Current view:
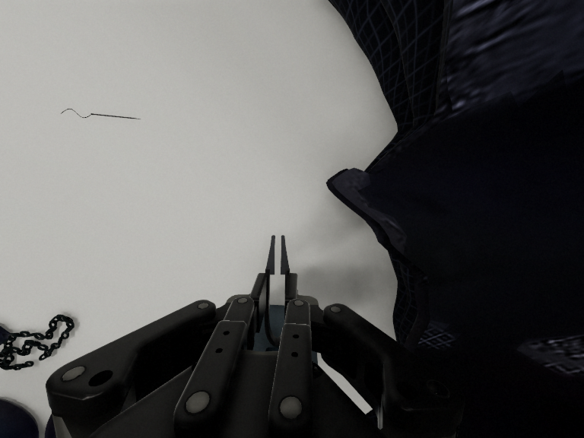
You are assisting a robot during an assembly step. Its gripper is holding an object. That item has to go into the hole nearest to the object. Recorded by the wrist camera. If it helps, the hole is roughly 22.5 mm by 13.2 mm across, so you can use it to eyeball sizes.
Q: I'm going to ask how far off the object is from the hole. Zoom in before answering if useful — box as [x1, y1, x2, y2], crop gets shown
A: [220, 210, 380, 370]
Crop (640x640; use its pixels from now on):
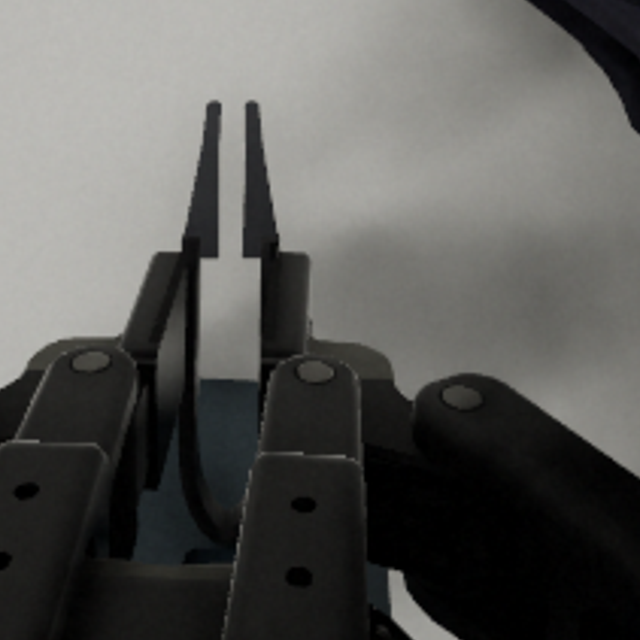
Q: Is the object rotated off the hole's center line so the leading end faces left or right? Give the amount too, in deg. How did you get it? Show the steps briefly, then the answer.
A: Leading end at (226, 534)
50 mm back along its center line: (230, 254)
If it were straight, that would be at (231, 282)
The difference has a component of 1.9 px left
At about 5.88 px/mm, that's 1.9 / 5.88 = 0.3 mm
Its back end leans asin(0.3 / 50) = 0° that way
=> 0 deg
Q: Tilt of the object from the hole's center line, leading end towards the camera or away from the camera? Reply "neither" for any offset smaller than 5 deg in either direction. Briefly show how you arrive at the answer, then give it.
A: If it were straight, the object would be seen about 46° from end-on
It's seen about 60° from end-on
Its back end leans 60 - 46 = 14° away from the camera, so its leading end points towards the camera
=> Towards
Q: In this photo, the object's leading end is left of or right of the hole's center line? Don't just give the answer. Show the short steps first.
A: Leading end at (226, 534), hole at (244, 582)
Gap along the axis ≈ 2.6 mm
Pushed straight in, it lands at (226, 546)
Its miss has a component of 19.1 px left
Scale that way ≈ 5.74 px/mm
Offset = 19.1 / 5.74 = 3.3 mm
=> Left
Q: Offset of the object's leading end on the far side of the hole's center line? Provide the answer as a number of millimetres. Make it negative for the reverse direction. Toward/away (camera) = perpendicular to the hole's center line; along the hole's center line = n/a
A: 7.5
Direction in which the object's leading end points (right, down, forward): [-0.02, 1.00, 0.01]
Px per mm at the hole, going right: 5.9
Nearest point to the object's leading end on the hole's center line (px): (244, 569)
